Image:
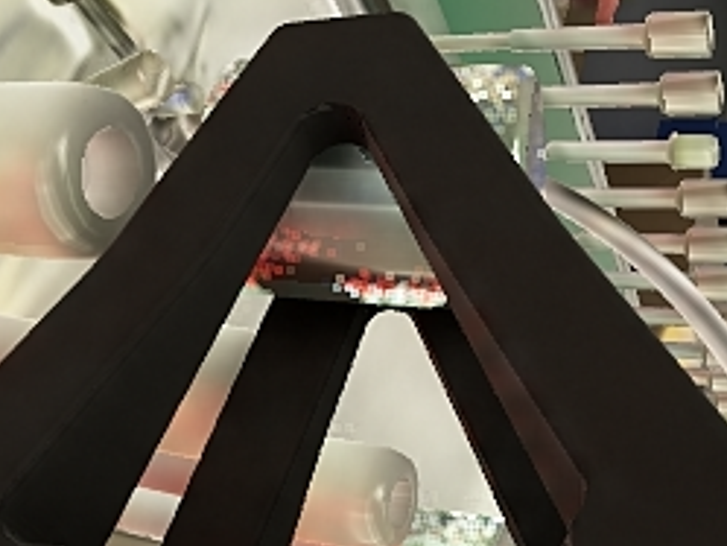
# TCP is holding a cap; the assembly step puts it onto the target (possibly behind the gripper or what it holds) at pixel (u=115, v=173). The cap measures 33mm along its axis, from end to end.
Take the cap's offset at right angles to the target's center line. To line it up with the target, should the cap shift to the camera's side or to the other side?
the camera's side

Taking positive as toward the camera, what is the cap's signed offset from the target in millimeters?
-5 mm

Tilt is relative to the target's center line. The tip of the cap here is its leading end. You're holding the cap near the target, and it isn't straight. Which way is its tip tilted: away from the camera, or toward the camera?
toward

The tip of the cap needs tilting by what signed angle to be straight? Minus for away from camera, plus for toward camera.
-13°
